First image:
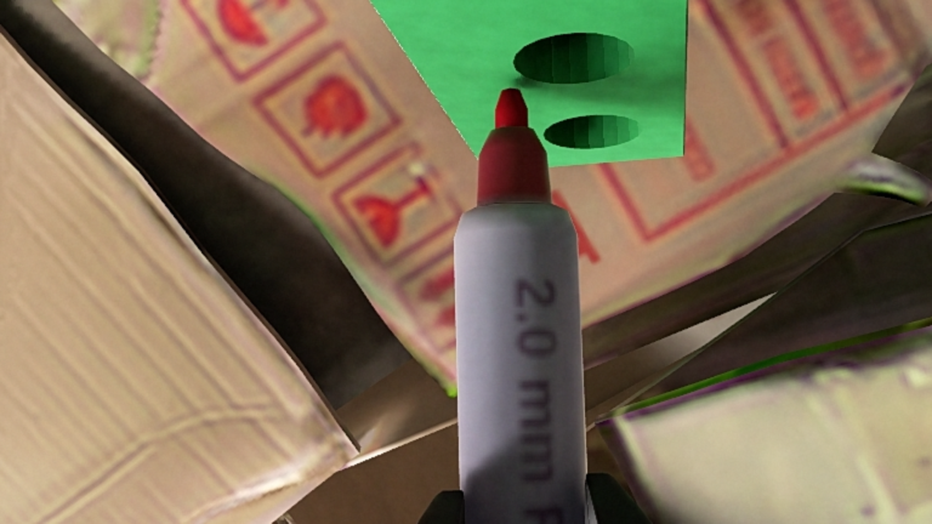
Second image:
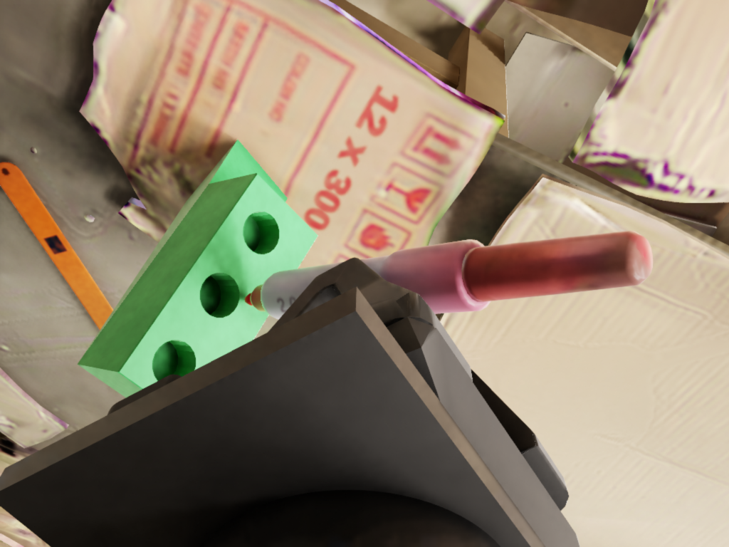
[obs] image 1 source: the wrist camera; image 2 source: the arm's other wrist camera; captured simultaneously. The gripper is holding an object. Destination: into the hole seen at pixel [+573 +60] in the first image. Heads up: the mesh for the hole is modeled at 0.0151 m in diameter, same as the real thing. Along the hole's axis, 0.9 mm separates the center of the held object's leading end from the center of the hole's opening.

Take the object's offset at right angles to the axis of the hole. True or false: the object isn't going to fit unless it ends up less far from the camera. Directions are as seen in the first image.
True
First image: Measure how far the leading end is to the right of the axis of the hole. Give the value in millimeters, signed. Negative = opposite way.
-8.2
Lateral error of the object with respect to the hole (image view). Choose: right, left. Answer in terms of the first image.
Left
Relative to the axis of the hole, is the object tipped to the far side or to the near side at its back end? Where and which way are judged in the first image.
far side
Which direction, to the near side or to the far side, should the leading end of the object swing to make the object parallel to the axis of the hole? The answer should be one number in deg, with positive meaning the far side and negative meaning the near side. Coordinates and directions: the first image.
+5.3
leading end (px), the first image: [510, 87]
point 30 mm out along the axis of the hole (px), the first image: [583, 295]
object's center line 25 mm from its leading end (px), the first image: [516, 275]
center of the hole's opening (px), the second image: [220, 295]
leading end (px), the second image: [246, 299]
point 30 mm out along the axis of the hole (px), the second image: [270, 295]
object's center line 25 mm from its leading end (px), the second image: [293, 294]
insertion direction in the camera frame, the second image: [-0.66, 0.02, 0.75]
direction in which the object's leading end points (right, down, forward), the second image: [-0.71, 0.09, 0.70]
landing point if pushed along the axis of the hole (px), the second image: [245, 299]
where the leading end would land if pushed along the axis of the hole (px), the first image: [510, 81]
